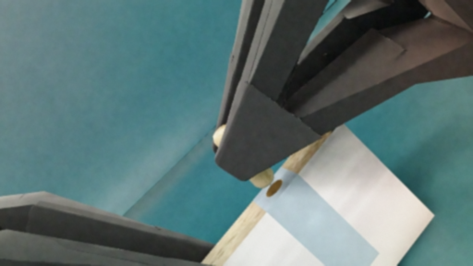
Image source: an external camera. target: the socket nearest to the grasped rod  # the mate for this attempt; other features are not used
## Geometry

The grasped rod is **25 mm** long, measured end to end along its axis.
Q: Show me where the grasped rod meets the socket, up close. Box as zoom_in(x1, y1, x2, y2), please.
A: zoom_in(180, 120, 300, 240)
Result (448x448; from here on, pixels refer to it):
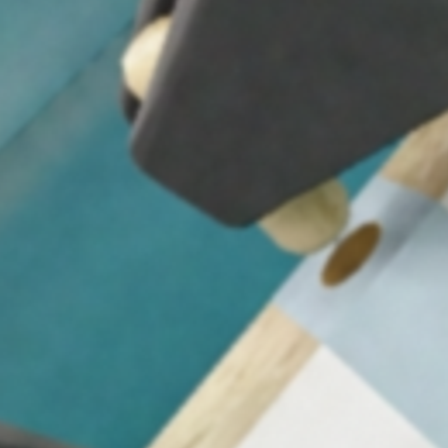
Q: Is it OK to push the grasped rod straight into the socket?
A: Not yet. Swing the grasped rod's back end 5° down in the image and 11° away from the camera, pivoting on its leading end. Shift the grasped rod 6.7 mm away from the camera. Then guide it straight in.
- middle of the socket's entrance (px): (350, 254)
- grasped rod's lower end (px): (321, 227)
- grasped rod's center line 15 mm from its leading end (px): (222, 119)
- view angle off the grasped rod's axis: 58°
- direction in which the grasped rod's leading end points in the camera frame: [0.61, 0.67, 0.42]
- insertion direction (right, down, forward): [0.72, 0.64, 0.25]
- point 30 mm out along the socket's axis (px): (120, 53)
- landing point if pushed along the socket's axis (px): (373, 272)
